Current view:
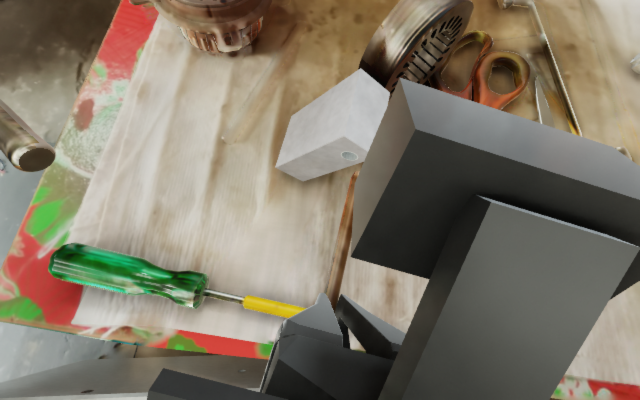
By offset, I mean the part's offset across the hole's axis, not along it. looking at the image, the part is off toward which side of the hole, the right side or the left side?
the right side

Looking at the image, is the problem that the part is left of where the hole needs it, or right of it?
It's right of it.
